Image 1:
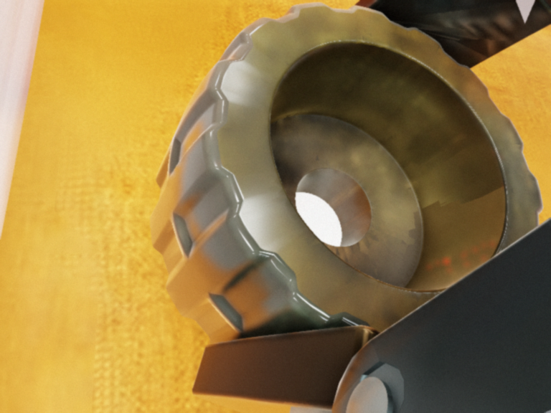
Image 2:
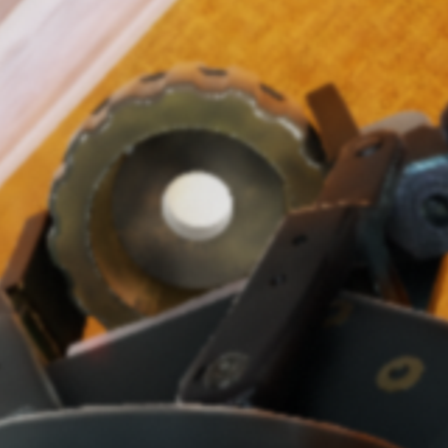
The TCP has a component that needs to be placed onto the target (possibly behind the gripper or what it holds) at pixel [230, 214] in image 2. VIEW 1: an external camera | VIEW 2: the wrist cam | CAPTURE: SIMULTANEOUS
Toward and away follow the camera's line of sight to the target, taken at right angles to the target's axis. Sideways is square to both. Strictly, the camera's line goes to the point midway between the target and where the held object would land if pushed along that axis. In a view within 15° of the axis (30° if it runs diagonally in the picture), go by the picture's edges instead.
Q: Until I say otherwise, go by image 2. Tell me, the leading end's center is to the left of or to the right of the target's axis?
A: Left
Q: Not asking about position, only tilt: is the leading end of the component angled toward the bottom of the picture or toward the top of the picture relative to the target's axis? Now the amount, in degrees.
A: Up, 1.7°
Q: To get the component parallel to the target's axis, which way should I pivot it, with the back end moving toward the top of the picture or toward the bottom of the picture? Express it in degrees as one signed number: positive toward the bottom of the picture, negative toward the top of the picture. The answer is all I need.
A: -1.7
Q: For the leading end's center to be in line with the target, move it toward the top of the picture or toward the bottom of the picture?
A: Down
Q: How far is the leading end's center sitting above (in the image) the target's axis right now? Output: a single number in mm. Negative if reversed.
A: 5.4
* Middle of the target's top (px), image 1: (337, 234)
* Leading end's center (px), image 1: (305, 229)
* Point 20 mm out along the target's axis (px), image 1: (388, 194)
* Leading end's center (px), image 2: (200, 194)
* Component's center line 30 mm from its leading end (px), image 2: (192, 229)
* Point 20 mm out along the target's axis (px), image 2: (228, 235)
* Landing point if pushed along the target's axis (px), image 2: (201, 191)
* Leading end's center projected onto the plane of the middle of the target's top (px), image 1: (299, 234)
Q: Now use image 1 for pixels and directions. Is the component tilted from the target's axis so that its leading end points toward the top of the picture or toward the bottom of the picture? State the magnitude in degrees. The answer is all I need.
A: Up, 1.7°
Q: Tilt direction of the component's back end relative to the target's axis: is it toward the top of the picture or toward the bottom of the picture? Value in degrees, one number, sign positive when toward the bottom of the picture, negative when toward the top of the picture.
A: 1.7
